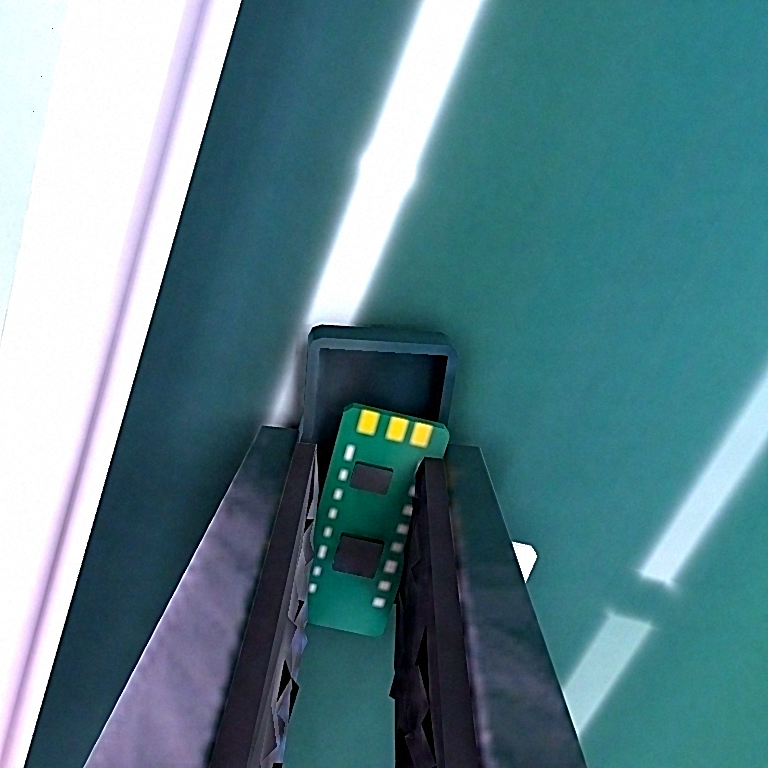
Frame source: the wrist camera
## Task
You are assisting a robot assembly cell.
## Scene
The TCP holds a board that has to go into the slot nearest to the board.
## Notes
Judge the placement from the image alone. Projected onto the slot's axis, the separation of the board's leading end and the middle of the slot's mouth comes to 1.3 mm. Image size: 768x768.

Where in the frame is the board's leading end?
(365, 524)
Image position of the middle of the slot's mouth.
(369, 483)
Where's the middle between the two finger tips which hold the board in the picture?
(359, 539)
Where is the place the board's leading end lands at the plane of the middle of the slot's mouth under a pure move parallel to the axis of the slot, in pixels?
(364, 517)
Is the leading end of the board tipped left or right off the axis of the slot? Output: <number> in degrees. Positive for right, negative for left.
8
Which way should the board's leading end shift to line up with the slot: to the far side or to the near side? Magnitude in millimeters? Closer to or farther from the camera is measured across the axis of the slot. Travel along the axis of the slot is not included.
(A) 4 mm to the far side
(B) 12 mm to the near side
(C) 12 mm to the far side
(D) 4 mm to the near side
D
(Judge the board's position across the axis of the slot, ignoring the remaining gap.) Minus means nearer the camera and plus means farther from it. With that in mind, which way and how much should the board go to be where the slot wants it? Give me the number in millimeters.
-4 mm
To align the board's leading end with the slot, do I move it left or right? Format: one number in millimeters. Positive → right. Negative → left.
1
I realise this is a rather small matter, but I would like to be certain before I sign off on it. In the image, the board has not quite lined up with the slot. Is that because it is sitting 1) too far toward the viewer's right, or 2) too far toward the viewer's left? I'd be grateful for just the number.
2
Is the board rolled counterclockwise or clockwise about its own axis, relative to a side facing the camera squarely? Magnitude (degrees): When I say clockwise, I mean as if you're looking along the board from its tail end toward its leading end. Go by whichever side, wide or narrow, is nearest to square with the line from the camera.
clockwise, 10°
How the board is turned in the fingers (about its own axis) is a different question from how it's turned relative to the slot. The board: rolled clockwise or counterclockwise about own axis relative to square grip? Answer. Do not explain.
clockwise
